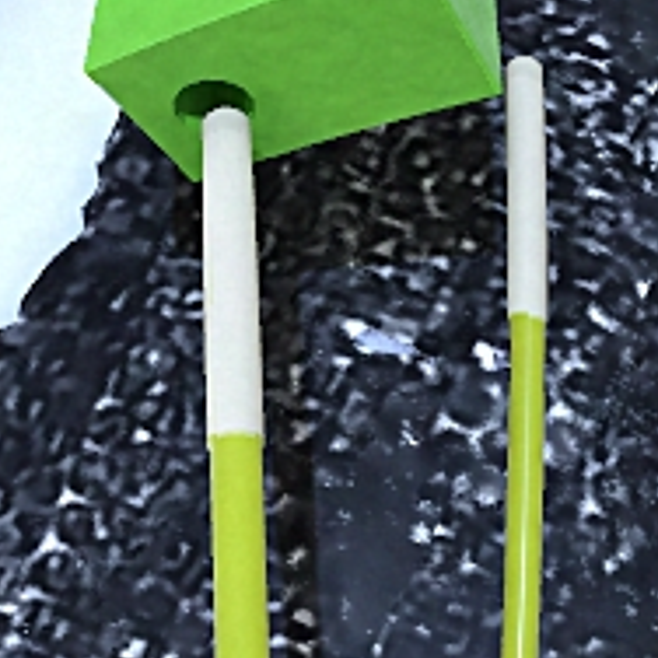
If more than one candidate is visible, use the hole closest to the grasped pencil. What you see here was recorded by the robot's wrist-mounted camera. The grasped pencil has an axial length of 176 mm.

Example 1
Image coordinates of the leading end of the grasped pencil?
(225, 117)

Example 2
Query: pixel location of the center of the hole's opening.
(214, 107)

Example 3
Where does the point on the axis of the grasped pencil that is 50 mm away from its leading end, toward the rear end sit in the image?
(233, 365)

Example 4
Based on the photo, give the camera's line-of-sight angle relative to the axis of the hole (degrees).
44 degrees

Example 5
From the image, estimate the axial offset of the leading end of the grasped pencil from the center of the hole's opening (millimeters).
3 mm

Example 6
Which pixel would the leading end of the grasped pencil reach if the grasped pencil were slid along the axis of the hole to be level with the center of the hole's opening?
(226, 107)

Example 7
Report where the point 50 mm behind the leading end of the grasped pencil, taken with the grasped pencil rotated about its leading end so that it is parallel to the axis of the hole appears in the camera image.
(204, 359)

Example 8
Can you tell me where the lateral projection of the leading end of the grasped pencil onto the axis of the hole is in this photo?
(212, 117)

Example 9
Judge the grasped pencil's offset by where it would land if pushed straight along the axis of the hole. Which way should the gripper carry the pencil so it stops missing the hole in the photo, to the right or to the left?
It should carry it to the left.

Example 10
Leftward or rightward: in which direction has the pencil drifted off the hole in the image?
Rightward

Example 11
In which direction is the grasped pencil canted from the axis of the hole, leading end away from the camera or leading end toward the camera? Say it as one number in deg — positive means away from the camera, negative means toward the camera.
-2

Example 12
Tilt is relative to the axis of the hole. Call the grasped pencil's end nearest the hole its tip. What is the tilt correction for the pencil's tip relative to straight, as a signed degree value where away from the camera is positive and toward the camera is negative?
+2°

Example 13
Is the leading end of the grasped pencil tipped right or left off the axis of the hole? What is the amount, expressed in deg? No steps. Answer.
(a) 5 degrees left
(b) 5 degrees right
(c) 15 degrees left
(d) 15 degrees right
a

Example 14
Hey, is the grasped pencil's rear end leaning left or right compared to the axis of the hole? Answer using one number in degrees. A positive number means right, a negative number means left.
5
